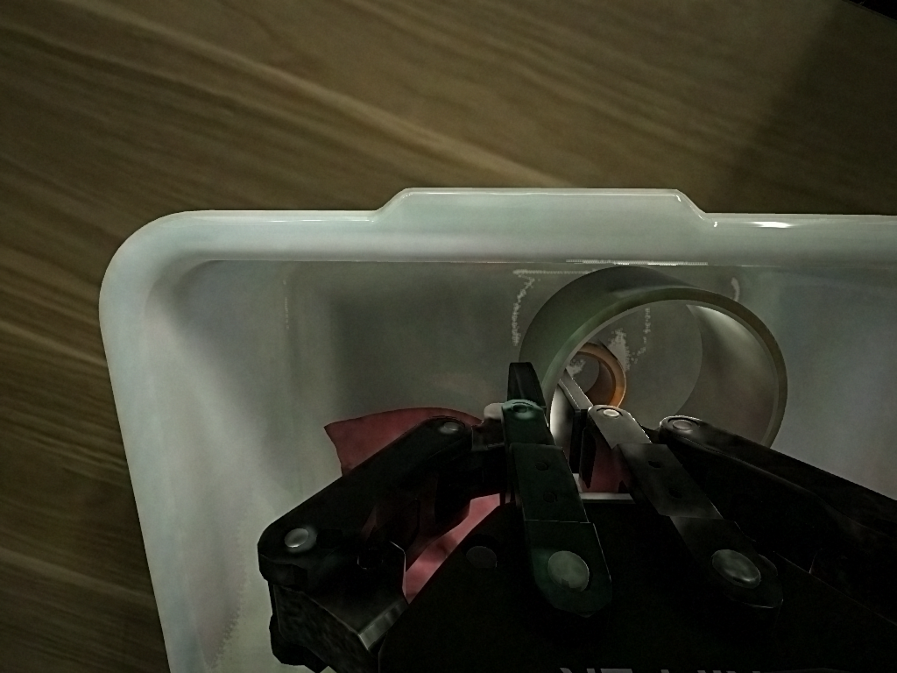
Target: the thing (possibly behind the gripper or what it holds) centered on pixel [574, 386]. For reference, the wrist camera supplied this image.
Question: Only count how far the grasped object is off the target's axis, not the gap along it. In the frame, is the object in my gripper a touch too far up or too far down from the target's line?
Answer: up
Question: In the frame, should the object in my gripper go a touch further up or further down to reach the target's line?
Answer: down
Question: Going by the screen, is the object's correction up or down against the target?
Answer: The correction is down on the screen.
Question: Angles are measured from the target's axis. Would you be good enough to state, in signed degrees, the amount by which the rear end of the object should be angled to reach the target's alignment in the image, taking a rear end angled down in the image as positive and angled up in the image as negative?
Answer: -2°
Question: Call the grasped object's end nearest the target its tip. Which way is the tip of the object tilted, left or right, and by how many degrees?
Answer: Left, 3 degrees
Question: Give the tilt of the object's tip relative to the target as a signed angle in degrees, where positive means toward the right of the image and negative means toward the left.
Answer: -3°
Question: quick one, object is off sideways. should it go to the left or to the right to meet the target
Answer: to the left
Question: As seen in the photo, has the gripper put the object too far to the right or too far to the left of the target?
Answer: It has put it too far to the right.
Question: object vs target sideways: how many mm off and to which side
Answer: 14.1 mm, right
